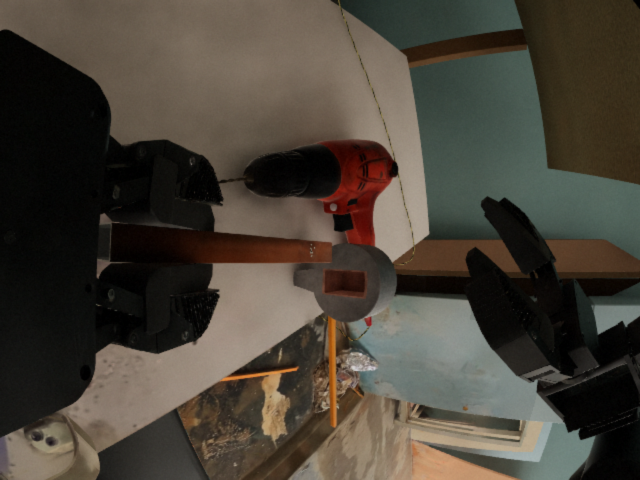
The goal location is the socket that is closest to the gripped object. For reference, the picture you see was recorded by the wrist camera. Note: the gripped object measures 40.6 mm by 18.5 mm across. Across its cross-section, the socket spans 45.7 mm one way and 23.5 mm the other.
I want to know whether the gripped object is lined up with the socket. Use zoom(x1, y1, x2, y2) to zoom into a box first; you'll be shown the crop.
zoom(140, 150, 400, 410)
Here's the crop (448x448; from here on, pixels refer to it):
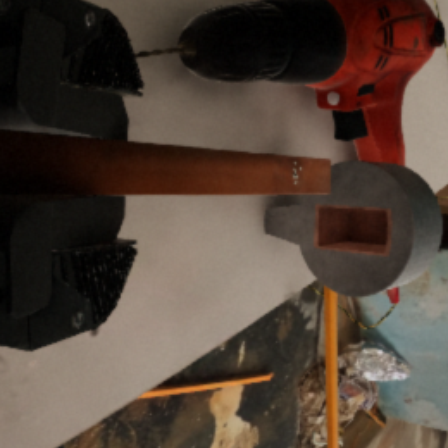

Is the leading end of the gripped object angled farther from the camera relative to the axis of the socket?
yes

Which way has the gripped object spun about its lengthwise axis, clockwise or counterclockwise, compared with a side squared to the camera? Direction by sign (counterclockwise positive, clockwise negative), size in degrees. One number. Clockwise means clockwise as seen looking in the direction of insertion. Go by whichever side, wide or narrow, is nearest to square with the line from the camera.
+0.4

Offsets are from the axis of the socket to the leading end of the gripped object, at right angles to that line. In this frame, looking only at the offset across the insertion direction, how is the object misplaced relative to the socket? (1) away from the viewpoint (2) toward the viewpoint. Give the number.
1

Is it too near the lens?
No

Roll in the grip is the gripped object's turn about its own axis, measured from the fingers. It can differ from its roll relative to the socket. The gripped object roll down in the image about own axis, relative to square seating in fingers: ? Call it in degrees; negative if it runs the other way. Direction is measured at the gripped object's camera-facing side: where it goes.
-0.4

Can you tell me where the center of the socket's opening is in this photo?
(351, 229)

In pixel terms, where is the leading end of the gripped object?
(299, 175)

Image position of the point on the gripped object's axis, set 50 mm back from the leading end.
(239, 173)

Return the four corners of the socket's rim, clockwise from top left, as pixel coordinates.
(319, 206), (388, 210), (386, 253), (317, 246)

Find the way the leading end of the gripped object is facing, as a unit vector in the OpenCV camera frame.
[0.54, 0.05, 0.84]

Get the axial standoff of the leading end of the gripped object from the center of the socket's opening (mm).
26.4 mm

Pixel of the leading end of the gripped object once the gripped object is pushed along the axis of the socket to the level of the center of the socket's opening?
(326, 176)

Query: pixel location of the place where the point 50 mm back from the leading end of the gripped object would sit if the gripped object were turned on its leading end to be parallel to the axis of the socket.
(235, 173)

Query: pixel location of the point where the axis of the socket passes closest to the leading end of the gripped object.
(325, 232)

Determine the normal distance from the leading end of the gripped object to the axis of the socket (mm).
34.8 mm
